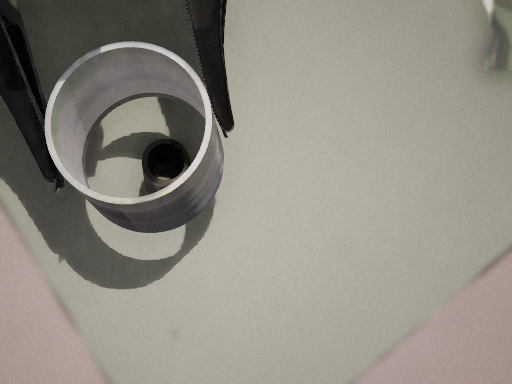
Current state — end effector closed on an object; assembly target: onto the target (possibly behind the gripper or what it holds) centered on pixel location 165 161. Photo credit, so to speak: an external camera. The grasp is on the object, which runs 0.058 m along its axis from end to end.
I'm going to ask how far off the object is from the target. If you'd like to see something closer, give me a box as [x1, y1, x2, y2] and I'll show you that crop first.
[80, 80, 310, 310]
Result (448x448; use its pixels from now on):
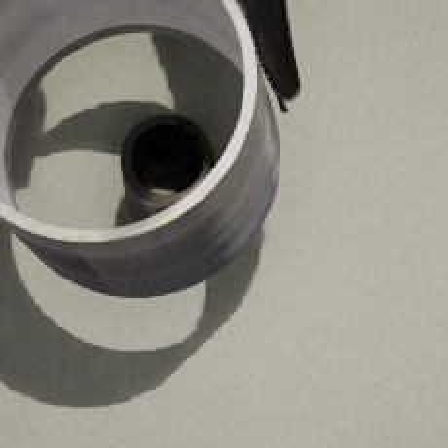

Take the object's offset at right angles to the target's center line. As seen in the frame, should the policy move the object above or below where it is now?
Above

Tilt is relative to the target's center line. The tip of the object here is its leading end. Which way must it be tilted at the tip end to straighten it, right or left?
left

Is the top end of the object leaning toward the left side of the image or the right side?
Left side

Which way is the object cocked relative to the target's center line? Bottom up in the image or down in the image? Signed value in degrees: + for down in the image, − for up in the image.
0

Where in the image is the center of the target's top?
(167, 159)

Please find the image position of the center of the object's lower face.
(140, 159)

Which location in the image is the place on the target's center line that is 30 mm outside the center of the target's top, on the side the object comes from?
(166, 123)

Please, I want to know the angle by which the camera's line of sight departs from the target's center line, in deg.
12

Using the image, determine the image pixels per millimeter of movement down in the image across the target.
5.1

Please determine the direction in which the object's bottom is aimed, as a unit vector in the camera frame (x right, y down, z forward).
[0.04, 0.19, 0.98]

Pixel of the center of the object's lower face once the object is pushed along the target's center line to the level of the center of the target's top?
(140, 162)

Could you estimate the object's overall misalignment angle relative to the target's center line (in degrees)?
7

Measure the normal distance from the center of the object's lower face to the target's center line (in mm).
5.2
